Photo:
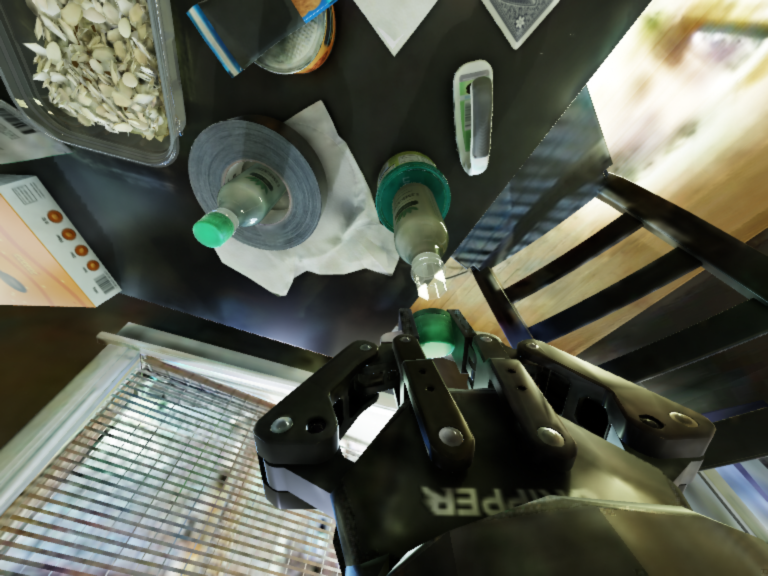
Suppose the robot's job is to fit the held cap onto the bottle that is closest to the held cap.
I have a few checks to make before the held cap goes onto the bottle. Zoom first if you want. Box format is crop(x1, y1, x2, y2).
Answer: crop(350, 250, 490, 390)
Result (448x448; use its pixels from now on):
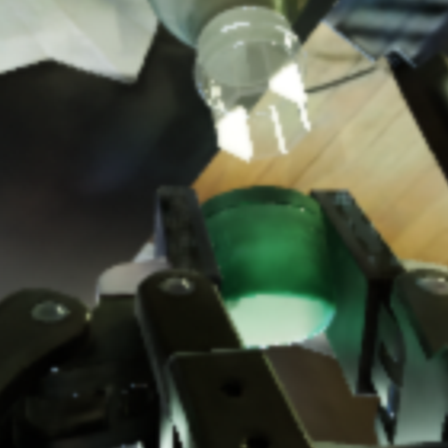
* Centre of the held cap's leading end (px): [254, 220]
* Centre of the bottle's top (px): [262, 124]
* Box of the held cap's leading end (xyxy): [188, 185, 321, 251]
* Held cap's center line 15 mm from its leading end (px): [263, 292]
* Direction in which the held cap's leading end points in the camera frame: [0.00, -0.80, 0.60]
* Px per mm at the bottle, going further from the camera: 3.6
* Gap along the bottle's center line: 25.2 mm
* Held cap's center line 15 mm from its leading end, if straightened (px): [265, 280]
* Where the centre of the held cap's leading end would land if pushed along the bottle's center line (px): [239, 136]

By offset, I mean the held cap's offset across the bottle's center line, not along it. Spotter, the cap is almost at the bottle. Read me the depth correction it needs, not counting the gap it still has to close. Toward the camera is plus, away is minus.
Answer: +2.2 mm

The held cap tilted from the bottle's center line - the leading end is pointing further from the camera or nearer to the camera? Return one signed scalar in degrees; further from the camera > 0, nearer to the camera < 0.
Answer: -14.6

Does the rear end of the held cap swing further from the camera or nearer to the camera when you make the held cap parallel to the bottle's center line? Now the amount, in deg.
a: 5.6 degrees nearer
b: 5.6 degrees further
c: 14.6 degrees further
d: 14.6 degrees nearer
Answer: d
